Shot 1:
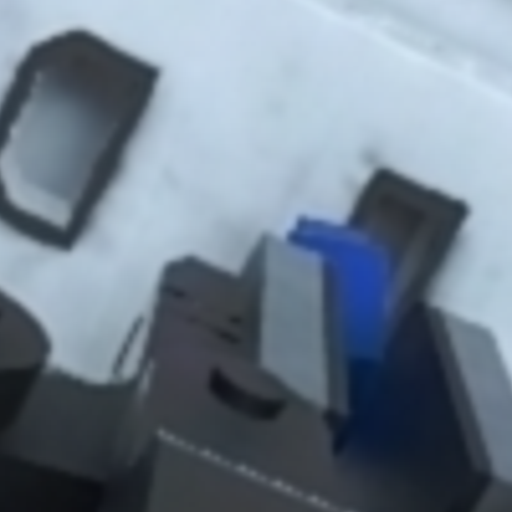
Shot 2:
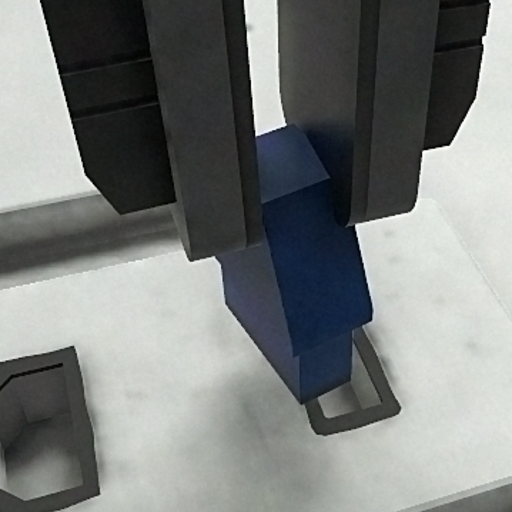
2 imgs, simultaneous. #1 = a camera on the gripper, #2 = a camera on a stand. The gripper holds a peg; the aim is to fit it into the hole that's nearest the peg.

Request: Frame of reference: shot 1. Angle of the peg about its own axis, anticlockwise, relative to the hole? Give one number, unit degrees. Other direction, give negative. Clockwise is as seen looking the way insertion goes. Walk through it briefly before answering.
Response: Across its leading end, its midline runs from [277, 298] to [341, 312]
Matched to the hole, that would run from [280, 292] to [338, 318]
So it's rolled about 13° anticlockwise
So: 13

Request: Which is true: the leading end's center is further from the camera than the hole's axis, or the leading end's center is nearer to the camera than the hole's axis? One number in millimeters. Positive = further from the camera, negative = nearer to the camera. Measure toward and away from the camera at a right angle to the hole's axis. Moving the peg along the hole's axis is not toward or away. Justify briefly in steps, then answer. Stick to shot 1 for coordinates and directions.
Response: Shot 1: leading end at [309, 305], hole at [372, 284]
Shot 2: leading end at [285, 340], hole at [329, 352]
Let g be the gap along the axis, d the offset away from shot 1's camera, and s the offset to the right in shot 1
s ≈ -6.8 mm
In shot 1 it looks 1.0 mm out along the axis: 0.34 g + 0.94 d + 0.05 s = 1.0
In shot 2 it looks 1.3 mm out along the axis: 0.64 g - 0.45 d + 0.62 s = 1.3
Solving: g = 7.7 mm, d = -1.3 mm
So: -1.3

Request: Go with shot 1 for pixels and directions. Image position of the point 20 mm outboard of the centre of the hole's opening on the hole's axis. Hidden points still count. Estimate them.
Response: [385, 353]

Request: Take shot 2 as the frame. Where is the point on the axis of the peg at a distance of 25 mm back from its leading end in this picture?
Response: [277, 169]

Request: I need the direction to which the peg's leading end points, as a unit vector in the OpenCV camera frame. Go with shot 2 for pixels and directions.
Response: [-0.02, 0.72, 0.69]

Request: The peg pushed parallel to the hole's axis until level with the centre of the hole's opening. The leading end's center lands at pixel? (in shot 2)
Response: [287, 381]

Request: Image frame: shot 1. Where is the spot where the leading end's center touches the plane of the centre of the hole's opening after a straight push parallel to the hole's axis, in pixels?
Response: [307, 280]
